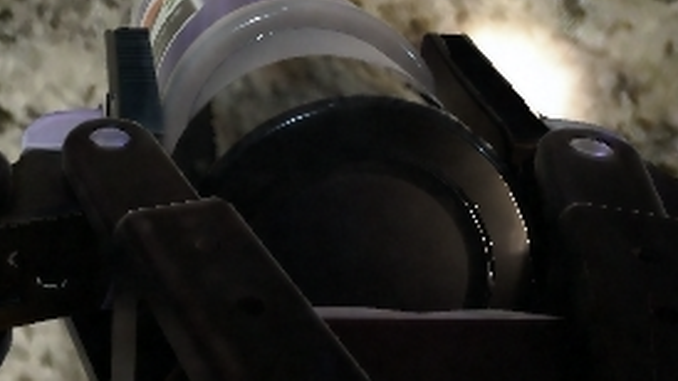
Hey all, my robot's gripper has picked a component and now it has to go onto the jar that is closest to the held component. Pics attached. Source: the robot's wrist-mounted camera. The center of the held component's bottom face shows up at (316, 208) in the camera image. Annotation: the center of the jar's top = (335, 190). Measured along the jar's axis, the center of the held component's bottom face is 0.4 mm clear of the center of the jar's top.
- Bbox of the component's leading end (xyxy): [160, 54, 472, 356]
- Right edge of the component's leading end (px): (473, 207)
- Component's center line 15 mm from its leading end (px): (345, 253)
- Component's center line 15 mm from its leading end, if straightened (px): (345, 255)

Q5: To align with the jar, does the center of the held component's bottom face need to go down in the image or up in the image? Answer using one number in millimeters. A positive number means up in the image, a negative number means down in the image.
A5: 3

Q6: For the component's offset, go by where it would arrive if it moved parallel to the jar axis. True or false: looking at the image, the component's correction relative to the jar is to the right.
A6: True

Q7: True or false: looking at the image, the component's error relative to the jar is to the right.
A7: False

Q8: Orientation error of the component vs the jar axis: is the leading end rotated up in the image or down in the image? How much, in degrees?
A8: Down, 1 deg
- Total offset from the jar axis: 4 mm
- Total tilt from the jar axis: 1 deg
